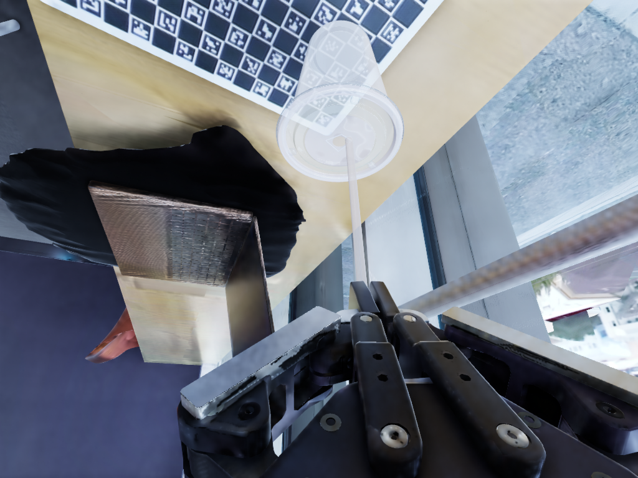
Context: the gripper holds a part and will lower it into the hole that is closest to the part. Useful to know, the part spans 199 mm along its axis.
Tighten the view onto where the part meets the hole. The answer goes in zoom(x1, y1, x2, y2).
zoom(290, 100, 390, 200)
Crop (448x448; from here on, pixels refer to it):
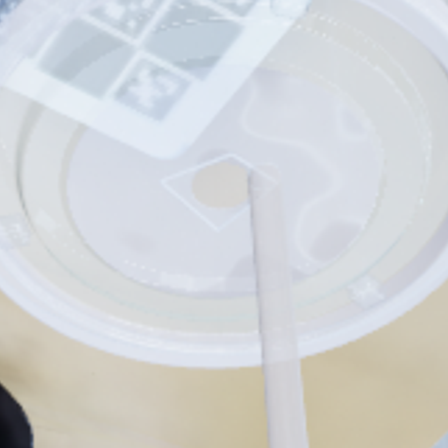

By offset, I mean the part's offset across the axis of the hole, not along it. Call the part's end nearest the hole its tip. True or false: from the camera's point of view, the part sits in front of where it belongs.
True

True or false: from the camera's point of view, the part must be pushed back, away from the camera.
True

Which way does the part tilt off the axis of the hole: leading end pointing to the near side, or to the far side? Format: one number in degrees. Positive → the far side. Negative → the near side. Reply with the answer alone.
5.2

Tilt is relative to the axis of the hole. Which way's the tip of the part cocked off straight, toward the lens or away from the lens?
Away

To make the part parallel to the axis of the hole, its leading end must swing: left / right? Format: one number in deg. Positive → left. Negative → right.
-1.0

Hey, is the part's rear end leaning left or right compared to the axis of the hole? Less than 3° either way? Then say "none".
none

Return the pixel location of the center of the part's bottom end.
(264, 176)

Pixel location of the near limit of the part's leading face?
(263, 162)

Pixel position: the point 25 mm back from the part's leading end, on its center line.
(273, 275)

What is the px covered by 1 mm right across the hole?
5.6

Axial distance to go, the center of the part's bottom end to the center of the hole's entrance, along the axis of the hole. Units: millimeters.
3.6 mm

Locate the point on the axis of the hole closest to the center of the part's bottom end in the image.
(216, 208)
